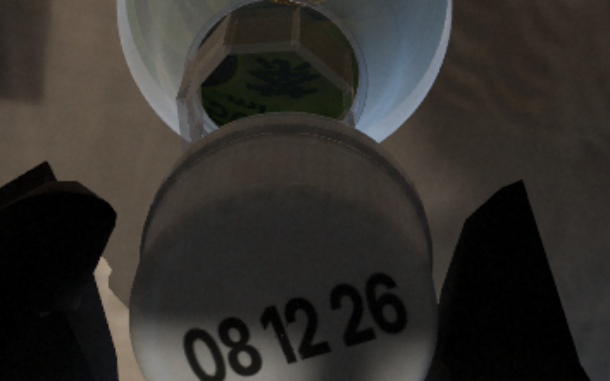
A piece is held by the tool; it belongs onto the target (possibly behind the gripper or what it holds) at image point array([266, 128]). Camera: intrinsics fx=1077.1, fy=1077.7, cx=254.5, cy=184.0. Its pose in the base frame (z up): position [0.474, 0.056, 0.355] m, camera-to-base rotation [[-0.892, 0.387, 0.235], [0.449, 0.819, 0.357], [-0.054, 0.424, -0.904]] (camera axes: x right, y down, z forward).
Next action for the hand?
Swing the piece's rear end 3° away from the viewer, pivoting on its leading end. Move the piece 3.9 mm to the left. Then slide it straight on.
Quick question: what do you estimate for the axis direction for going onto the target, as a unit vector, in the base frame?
[0.00, 0.00, -1.00]
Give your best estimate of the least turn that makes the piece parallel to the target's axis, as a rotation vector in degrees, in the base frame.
[-3, 2, 0]
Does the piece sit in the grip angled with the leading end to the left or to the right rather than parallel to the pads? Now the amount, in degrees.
0°
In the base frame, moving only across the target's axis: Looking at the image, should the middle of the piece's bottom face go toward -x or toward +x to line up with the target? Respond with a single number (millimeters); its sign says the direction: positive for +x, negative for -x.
3.1
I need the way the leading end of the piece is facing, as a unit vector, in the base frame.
[0.03, 0.05, -1.00]
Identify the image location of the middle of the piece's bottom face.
(287, 242)
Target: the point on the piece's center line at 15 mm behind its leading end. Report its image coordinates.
(283, 304)
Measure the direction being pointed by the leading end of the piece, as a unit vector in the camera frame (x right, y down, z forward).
[0.05, -0.37, 0.93]
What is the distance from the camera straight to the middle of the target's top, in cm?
15.3 cm
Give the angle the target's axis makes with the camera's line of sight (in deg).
22
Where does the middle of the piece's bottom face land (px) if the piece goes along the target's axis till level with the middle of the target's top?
(293, 133)
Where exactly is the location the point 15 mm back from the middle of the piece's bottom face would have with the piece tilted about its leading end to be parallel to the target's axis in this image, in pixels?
(283, 312)
